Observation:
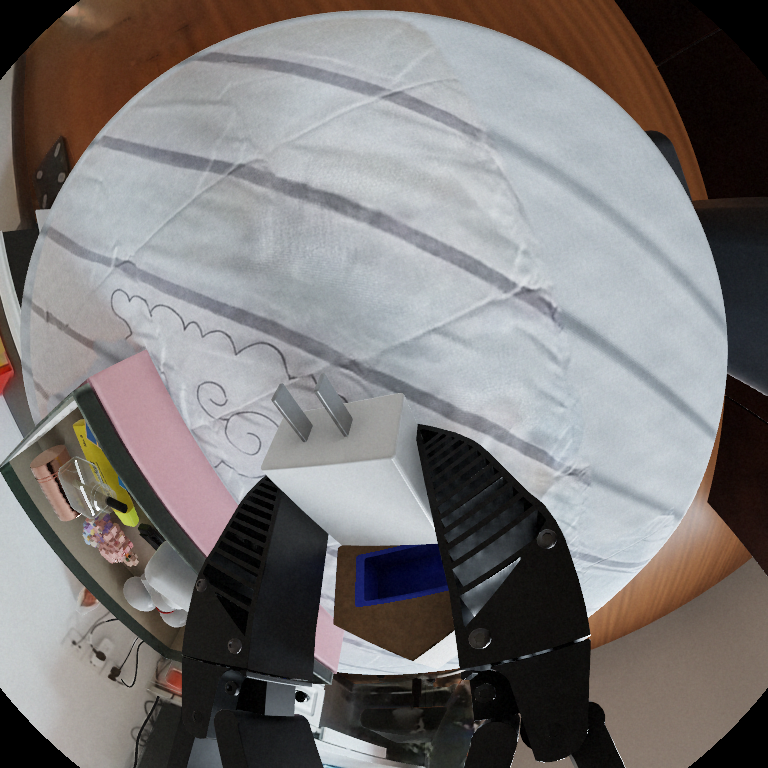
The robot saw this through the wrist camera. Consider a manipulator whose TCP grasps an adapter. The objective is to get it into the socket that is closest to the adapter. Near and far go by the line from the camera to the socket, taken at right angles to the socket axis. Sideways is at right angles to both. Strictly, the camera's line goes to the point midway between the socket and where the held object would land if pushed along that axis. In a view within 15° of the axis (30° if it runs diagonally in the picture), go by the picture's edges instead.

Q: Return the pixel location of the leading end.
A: (394, 519)
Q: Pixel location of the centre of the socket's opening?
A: (406, 570)
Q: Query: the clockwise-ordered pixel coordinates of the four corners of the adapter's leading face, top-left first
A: (351, 498), (448, 490), (445, 544), (340, 546)
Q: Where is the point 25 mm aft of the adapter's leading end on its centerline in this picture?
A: (364, 481)
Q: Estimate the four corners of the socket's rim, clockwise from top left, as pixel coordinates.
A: (364, 558), (447, 538), (454, 583), (364, 601)
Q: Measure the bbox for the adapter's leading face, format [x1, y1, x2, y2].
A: [340, 490, 448, 546]
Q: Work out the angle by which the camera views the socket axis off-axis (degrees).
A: 31.2 degrees
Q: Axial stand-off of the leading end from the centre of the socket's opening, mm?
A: 32.2 mm
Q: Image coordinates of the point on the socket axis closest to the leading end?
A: (371, 536)
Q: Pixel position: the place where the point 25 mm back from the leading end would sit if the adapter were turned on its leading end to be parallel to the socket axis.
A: (360, 477)
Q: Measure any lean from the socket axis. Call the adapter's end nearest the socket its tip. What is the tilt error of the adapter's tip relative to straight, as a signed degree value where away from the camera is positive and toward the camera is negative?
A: +4.9°
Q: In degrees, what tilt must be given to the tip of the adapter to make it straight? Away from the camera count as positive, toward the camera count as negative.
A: -4.9°
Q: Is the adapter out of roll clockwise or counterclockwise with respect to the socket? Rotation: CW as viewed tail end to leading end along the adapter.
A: clockwise
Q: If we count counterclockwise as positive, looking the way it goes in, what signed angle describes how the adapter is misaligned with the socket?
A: -11.8°
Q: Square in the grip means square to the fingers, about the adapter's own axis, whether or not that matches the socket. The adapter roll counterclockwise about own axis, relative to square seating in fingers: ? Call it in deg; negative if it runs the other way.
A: -10.5
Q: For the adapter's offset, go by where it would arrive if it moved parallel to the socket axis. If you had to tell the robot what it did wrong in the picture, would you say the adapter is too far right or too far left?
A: I'd say it's too far right.
